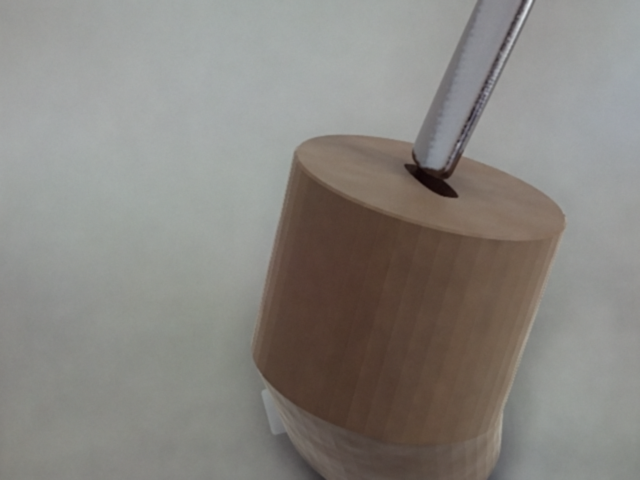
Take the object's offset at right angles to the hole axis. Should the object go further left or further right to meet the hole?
right
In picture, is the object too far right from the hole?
No
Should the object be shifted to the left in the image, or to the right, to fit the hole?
It should be shifted to the right.
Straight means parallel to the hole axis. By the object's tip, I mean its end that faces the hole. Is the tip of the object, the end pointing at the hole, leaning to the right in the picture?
No
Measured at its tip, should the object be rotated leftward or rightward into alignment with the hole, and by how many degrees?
Rightward, 9°
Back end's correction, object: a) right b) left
b
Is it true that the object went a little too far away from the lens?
Yes
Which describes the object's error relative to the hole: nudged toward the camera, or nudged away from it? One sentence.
It's nudged away from the camera.
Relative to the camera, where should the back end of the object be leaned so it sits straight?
Toward the camera
